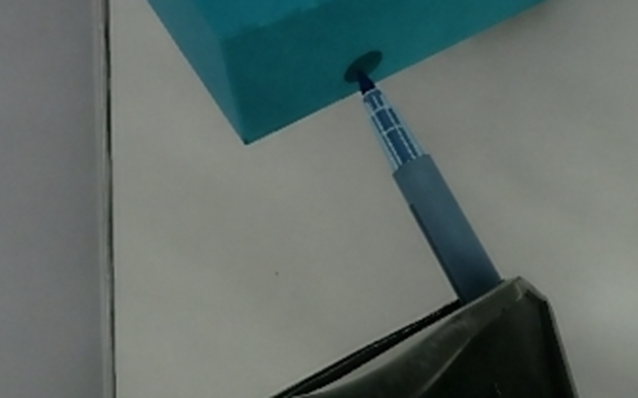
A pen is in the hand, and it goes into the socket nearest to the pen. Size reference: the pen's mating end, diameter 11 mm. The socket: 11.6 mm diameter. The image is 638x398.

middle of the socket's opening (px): (363, 67)
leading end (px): (359, 73)
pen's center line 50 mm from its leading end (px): (457, 247)
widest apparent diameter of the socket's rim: 46 px
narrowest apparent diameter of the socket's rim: 20 px
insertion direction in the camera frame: [-0.58, -0.80, 0.12]
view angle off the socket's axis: 65.7 degrees
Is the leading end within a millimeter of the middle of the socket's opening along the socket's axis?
yes
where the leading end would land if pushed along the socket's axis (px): (358, 72)
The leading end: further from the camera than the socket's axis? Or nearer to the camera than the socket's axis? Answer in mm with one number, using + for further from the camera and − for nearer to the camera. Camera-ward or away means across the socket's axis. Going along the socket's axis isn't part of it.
0.7
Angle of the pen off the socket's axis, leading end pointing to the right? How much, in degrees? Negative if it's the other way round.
6.8
